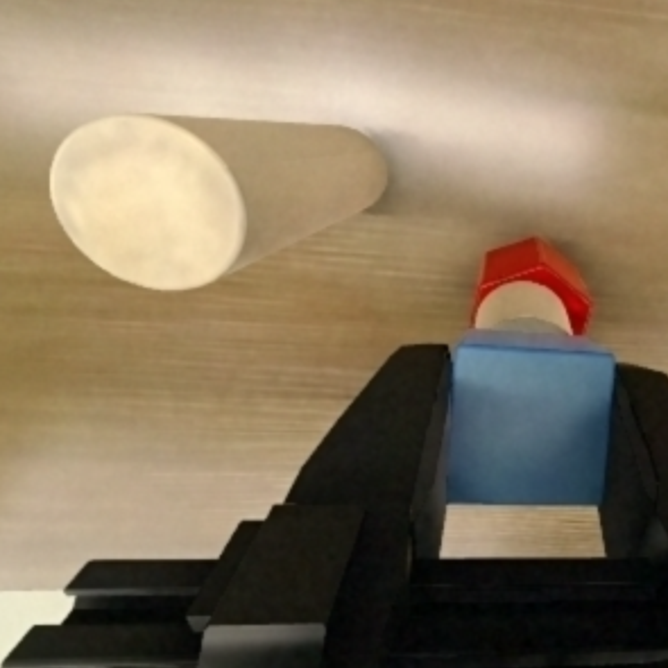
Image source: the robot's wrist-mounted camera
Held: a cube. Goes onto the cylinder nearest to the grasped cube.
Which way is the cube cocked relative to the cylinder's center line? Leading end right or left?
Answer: Left

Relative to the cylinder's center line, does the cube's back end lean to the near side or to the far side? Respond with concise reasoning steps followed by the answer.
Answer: Leading end at (523, 389)
20 mm back along its center line: (528, 413)
If it were straight, that would be at (527, 444)
The difference has a component of 27.1 px to the near side
At about 4.26 px/mm, that's 27.1 / 4.26 = 6.4 mm
Its back end leans asin(6.4 / 20) = 19° that way, so its leading end points to the far side
Final answer: Near side

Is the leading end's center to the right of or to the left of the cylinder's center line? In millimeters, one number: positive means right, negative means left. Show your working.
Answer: Leading end at (523, 389), cylinder at (525, 368)
Gap along the axis ≈ 9.6 mm
Pushed straight on, it lands at (522, 369)
Its miss has a component of 3.3 px left
Scale that way ≈ 3.85 px/mm
Offset = 3.3 / 3.85 = 0.9 mm
Final answer: -0.9

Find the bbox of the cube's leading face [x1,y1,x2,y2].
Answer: [457, 327, 587, 449]

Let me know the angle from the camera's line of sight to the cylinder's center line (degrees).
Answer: 30 degrees

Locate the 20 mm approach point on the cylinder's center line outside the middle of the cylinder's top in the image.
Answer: (529, 414)
